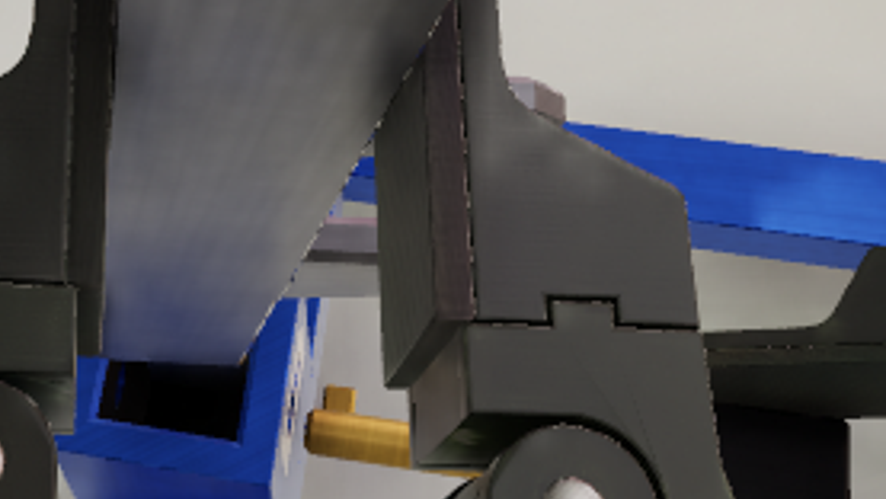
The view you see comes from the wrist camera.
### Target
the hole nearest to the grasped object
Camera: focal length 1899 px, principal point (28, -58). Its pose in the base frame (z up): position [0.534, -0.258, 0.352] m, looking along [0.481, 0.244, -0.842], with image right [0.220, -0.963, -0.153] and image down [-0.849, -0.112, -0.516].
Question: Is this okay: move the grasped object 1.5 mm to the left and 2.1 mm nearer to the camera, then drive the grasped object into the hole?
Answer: Not yet. Tilt the grasped object's rear end 5.0° to the left and 12.2° further from the camera, pivoting on its lower end. Turn it 8.5° clockwise, as seen from its rear end. Then make that move, and slide it straight in.

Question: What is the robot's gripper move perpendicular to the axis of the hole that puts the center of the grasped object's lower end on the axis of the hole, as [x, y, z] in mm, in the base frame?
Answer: [-2.6, 0.5, 0.0]

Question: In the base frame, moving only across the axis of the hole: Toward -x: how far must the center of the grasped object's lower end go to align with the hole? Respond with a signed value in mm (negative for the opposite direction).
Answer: 2.6

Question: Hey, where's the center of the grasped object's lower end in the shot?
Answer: (170, 289)

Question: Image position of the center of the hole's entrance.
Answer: (177, 359)

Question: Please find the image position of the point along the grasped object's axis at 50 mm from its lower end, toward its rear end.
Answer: (191, 208)

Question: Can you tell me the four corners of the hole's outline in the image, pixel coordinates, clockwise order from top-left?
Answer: (120, 280), (261, 301), (238, 443), (92, 418)

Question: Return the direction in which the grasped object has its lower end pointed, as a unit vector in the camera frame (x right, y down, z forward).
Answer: [0.02, 0.35, 0.94]

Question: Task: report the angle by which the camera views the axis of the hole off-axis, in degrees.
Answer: 19.5°

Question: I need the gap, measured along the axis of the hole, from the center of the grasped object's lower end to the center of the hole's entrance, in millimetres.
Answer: 21.9 mm

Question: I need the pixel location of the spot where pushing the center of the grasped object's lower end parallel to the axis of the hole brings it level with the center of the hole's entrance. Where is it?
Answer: (184, 343)

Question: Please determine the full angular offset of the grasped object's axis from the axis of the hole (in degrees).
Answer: 13.2°
